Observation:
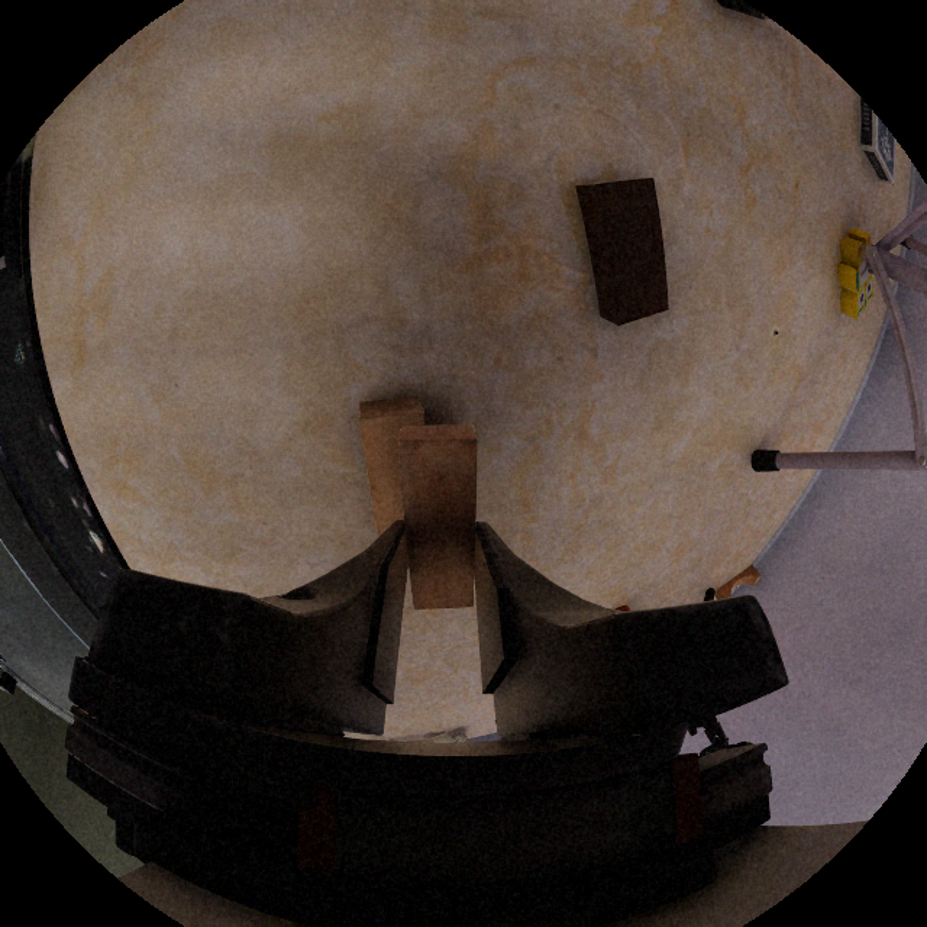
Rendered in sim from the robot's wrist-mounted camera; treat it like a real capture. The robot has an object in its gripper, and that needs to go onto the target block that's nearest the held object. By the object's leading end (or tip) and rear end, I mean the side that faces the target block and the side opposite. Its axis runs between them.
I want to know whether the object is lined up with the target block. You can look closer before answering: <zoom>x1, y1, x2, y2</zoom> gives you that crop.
<zoom>240, 310, 610, 680</zoom>
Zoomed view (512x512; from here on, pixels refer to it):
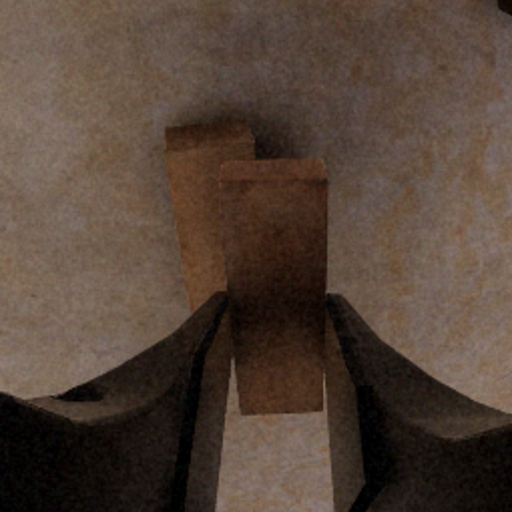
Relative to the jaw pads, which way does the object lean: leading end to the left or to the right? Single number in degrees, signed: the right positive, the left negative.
-3
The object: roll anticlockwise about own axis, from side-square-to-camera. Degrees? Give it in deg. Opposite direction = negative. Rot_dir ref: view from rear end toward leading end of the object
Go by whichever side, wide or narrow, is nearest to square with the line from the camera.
-1
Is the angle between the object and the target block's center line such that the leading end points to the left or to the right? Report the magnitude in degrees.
Right, 8 deg
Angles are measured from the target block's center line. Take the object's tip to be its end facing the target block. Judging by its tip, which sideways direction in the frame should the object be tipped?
Left
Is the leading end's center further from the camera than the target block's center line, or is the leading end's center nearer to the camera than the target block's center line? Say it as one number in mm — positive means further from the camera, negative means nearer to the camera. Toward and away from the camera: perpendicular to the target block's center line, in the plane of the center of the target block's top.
-2
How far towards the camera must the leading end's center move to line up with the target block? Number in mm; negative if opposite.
-2
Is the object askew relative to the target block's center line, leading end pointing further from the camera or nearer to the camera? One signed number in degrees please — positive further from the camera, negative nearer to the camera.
13
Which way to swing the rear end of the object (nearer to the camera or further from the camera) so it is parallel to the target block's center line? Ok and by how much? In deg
Further, 13 deg
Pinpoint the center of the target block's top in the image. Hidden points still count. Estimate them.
(219, 251)
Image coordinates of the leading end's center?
(276, 285)
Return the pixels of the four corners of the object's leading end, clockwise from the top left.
(222, 160), (322, 157), (318, 380), (240, 383)
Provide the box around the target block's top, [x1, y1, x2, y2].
[163, 139, 263, 335]
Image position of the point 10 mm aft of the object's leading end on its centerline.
(277, 306)
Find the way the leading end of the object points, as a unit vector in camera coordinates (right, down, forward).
[-0.08, -0.42, 0.90]
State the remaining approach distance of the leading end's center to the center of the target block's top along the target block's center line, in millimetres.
22 mm
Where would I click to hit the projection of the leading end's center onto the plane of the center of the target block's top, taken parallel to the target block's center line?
(262, 237)
